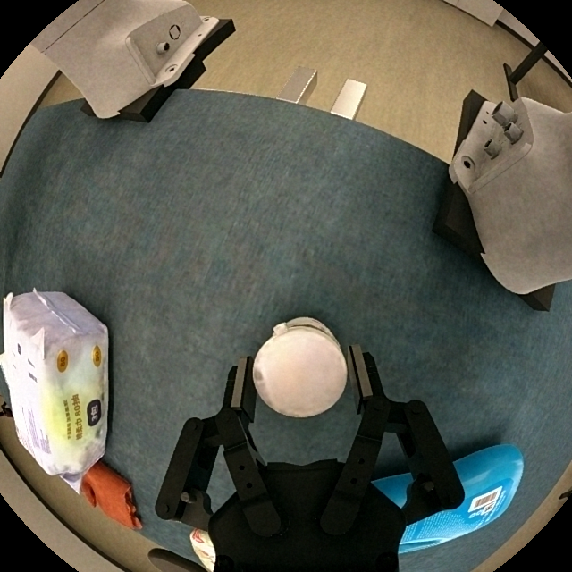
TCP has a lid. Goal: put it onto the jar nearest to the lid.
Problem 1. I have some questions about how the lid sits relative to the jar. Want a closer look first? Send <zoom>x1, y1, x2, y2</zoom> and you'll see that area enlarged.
<zoom>220, 300, 360, 440</zoom>
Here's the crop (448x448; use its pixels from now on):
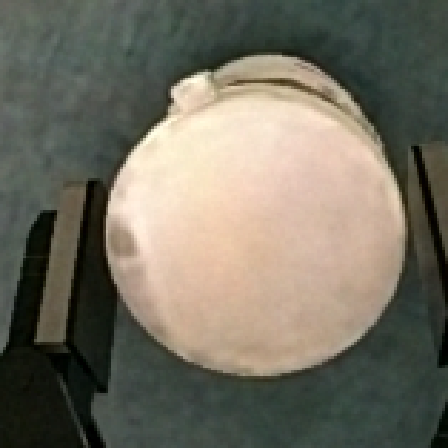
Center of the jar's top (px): x=264, y=195
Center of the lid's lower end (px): x=258, y=221
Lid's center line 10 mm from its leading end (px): x=255, y=238
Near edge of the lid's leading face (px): x=267, y=84
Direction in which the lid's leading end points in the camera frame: [0.11, 0.04, 0.99]
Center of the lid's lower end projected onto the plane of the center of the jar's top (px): x=259, y=206
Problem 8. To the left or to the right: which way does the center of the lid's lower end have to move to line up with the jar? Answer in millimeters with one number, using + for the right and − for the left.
0.7
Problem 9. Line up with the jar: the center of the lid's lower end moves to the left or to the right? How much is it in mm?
Right, 0.7 mm
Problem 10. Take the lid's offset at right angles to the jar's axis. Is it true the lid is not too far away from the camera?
No
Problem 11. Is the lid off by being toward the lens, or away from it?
Away from the lens, 2.5 mm.
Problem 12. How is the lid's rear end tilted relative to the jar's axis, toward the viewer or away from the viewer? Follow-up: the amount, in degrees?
Toward, 1.6°
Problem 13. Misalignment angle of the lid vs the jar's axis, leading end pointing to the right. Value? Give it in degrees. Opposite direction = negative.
1.6
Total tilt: 2.3°
